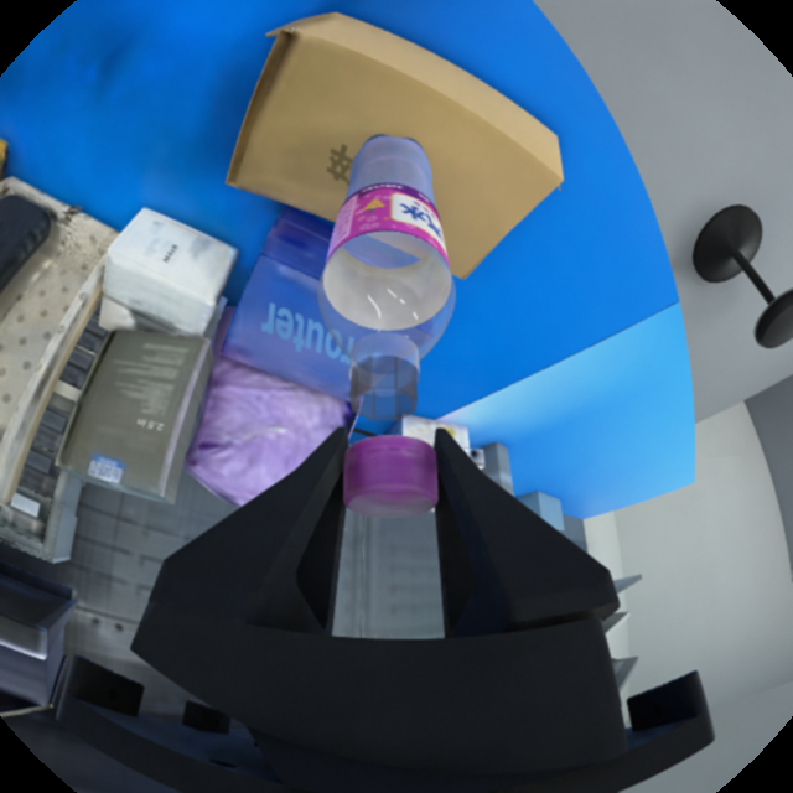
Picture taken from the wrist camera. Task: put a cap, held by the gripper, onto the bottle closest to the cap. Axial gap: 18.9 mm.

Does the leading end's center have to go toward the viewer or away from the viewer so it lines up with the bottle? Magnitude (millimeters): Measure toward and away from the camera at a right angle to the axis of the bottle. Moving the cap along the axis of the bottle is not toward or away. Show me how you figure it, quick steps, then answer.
Leading end at (390,457), bottle at (383,405)
Gap along the axis ≈ 18.9 mm
Pushed straight on, it lands at (390,407)
Its miss has a component of 2.2 px away from the viewer
Scale that way ≈ 1.43 px/mm
Offset = 2.2 / 1.43 = 1.5 mm
So: Toward, 1.5 mm

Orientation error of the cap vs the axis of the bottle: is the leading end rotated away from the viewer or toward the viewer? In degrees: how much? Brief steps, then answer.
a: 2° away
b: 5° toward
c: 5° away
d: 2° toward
Leading end at (390,457)
10 mm back along its center line: (390,485)
If it were straight, that would be at (390,486)
The difference has a component of 0.7 px toward the viewer
At about 0.93 px/mm, that's 0.7 / 0.93 = 0.8 mm
Its back end leans asin(0.8 / 10) = 5° that way, so its leading end points away from the viewer
So: c

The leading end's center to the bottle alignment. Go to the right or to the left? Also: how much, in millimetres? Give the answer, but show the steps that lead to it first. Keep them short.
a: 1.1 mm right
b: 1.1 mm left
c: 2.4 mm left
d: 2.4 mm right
Leading end at (390,457), bottle at (383,405)
Gap along the axis ≈ 18.9 mm
Pushed straight on, it lands at (390,407)
Its miss has a component of 6.9 px to the right
Scale that way ≈ 2.84 px/mm
Offset = 6.9 / 2.84 = 2.4 mm
So: c

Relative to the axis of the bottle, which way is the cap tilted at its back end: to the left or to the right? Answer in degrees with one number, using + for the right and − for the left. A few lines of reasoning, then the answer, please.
Leading end at (390,457)
10 mm back along its center line: (390,485)
If it were straight, that would be at (390,486)
The difference has a component of 0.4 px to the right
At about 3.16 px/mm, that's 0.4 / 3.16 = 0.1 mm
Its back end leans asin(0.1 / 10) = 1° that way, so its leading end points to the left
So: 1

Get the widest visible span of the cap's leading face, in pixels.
92 px

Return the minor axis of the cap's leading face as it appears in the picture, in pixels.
41 px

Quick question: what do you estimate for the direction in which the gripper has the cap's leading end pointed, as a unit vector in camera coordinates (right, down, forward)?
[-0.02, -0.81, 0.59]
